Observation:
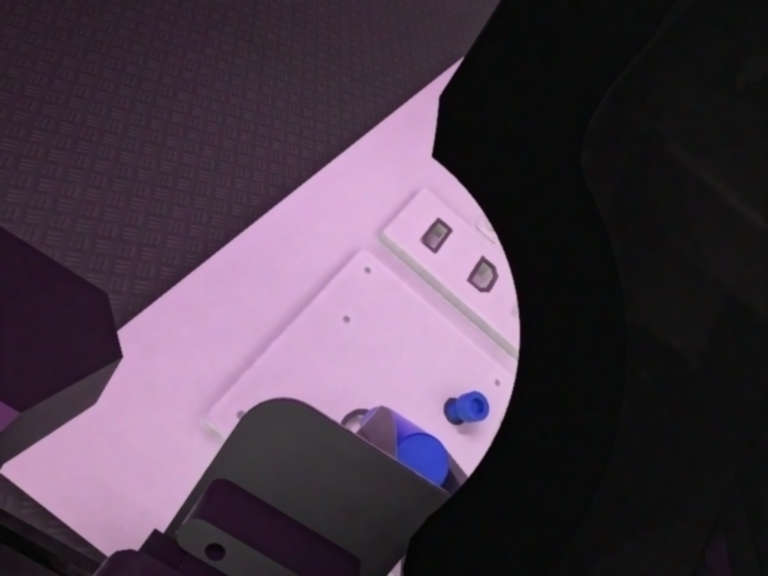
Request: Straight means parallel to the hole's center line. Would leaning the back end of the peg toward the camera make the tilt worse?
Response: Yes
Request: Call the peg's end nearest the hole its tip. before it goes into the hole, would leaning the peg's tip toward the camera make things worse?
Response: no
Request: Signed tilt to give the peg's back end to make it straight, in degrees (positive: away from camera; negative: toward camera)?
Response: +14°
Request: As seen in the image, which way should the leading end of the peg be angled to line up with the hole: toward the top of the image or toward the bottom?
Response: bottom
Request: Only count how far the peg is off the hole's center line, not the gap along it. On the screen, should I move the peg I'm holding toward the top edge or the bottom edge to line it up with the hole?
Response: bottom
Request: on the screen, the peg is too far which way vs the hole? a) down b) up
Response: b
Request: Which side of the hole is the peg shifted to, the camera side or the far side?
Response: The camera side, 1.0 mm.
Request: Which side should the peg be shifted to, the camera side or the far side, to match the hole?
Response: The far side, 1.0 mm.
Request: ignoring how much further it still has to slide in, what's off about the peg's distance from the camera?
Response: it's too close
